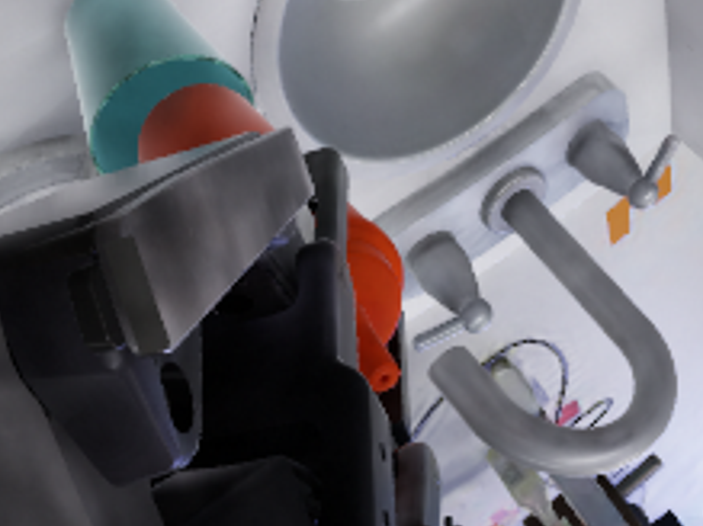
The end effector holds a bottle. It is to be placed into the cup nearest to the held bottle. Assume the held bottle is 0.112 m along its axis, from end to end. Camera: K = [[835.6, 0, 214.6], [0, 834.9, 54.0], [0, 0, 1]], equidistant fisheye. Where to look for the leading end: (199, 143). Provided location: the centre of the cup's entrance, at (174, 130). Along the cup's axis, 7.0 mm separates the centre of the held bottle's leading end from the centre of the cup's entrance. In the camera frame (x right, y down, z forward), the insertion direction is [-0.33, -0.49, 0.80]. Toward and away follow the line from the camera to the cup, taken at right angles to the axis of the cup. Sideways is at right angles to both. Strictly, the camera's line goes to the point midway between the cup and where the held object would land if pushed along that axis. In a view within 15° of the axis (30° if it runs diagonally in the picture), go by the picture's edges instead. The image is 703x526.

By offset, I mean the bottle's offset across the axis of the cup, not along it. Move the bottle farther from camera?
No
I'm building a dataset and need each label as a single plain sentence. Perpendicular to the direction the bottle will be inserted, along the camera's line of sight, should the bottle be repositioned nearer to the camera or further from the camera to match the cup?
It should be repositioned nearer to the camera.
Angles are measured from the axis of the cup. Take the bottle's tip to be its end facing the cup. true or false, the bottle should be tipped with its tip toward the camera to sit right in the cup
true
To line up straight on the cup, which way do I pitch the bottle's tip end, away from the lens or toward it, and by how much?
Toward the lens, 15°
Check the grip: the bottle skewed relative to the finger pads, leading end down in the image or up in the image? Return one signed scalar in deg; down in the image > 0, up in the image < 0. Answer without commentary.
-3
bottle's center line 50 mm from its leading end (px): (258, 221)
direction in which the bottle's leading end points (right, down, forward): [-0.28, -0.25, 0.93]
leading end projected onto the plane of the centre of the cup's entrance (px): (191, 128)
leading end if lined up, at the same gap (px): (182, 145)
